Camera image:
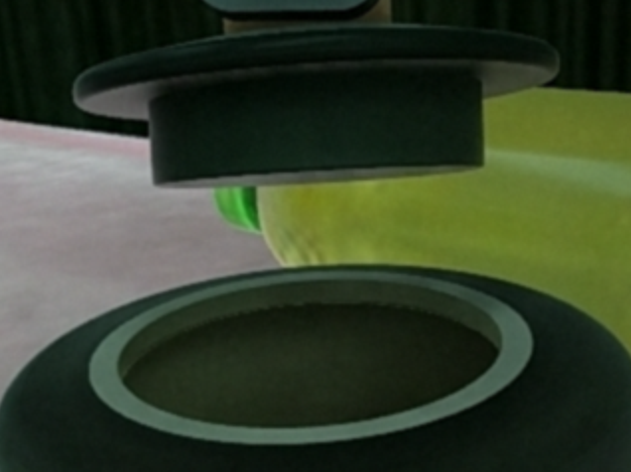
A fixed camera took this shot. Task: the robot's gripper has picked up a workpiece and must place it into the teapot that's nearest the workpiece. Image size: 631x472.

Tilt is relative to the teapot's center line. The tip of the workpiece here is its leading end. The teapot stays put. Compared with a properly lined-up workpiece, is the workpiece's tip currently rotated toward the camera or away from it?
The tip is rotated 16° toward the camera.

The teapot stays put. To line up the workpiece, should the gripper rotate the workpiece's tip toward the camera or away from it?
Rotate the tip 16° away from the camera.

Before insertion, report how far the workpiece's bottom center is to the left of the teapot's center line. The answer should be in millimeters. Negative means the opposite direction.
-3

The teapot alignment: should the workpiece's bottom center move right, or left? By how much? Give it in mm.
3 mm left

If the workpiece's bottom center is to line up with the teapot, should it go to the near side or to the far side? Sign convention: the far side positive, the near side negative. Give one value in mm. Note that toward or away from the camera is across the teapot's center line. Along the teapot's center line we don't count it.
-3

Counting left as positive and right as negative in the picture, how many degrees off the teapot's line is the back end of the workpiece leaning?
-2°

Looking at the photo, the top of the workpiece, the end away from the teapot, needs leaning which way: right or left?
left

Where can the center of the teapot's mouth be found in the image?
[306, 340]

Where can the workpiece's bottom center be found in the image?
[316, 178]

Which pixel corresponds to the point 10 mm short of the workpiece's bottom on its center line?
[313, 98]

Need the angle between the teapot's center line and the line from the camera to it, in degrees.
68

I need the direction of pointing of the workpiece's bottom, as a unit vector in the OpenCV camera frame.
[0.05, 0.99, 0.10]

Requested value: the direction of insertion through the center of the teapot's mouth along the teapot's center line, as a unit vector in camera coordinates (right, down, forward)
[0.09, 0.93, 0.36]

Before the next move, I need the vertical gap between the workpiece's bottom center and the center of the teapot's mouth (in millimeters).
21

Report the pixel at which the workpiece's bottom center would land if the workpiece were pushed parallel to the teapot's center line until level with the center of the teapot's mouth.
[327, 331]
